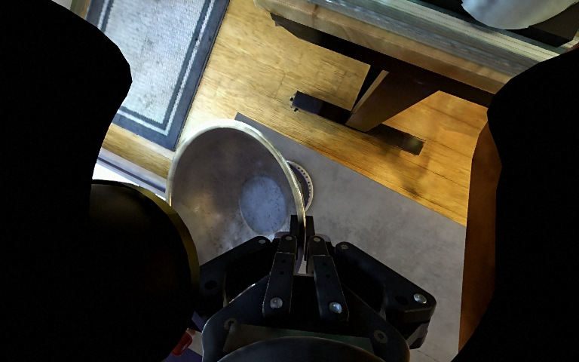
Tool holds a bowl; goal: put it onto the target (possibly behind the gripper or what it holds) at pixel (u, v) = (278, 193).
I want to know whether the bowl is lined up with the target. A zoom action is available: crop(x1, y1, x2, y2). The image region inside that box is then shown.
crop(210, 130, 360, 280)
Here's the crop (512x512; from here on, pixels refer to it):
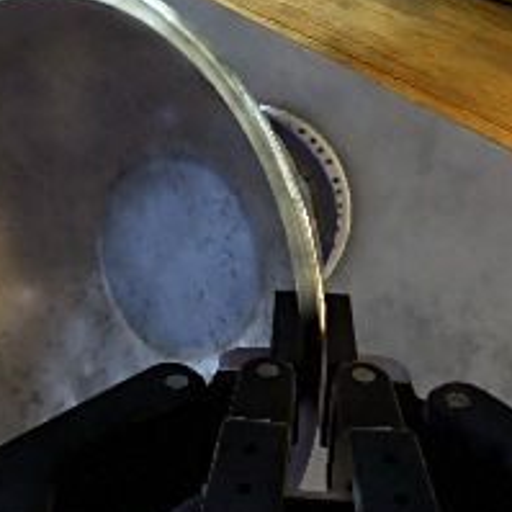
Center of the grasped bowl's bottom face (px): (174, 250)
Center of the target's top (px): (231, 216)
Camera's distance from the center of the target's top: 31.6 cm
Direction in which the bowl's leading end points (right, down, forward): [0.49, -0.08, 0.87]

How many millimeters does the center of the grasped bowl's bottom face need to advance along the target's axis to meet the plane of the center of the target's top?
Can't tell exactly from nearly end-on: roughly 22 to 55 mm. A side view would help.
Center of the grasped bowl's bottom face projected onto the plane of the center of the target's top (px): (193, 235)
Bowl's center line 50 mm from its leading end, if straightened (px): (138, 279)

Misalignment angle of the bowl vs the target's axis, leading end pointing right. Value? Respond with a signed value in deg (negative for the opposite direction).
23

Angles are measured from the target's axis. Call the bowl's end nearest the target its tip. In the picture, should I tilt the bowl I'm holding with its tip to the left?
Yes

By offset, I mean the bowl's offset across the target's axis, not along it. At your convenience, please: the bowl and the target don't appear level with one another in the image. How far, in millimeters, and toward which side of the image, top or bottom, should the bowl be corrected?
Toward the top, 9.2 mm

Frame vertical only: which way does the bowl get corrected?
Toward the top

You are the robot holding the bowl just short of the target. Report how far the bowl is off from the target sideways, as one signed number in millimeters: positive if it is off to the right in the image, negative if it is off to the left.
-17.8 mm
